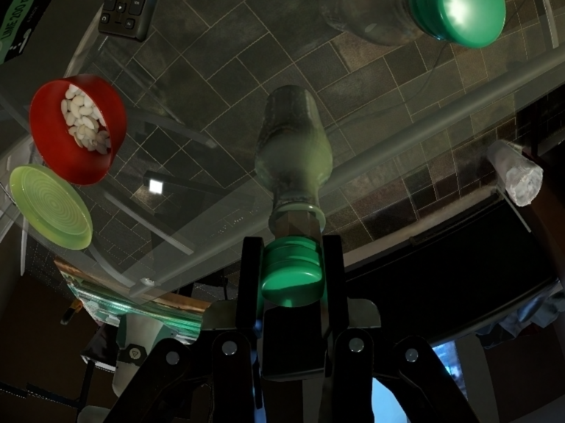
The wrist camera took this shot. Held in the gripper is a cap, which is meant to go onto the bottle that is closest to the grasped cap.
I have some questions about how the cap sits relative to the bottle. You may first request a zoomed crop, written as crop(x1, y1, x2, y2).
crop(220, 210, 340, 330)
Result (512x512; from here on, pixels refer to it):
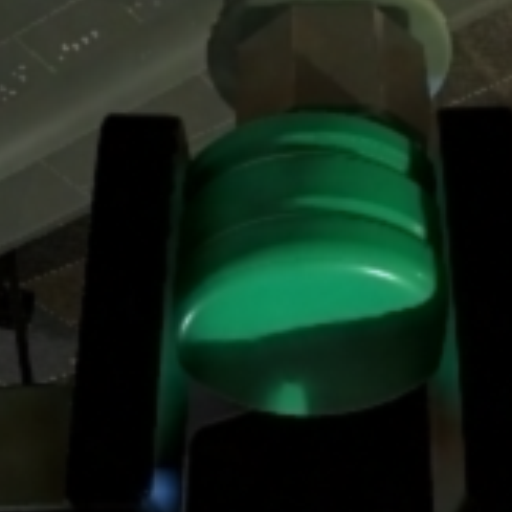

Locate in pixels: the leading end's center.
(309, 205)

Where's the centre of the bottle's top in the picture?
(334, 169)

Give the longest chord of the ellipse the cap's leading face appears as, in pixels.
267

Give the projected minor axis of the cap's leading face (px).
176

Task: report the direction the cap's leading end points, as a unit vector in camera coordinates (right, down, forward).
[0.01, -0.62, 0.78]

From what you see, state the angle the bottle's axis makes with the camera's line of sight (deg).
52

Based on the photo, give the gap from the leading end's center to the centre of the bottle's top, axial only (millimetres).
4.1

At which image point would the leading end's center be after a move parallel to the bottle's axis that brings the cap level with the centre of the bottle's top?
(309, 172)

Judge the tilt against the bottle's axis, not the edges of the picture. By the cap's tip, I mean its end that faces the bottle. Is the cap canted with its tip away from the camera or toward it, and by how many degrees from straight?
Tip away from the camera, 5°

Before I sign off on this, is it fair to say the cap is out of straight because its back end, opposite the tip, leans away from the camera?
No

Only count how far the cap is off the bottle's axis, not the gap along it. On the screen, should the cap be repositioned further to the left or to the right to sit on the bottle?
It should be repositioned further to the right.

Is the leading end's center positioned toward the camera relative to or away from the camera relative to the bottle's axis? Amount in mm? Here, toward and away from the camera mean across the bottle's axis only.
0.3 mm away
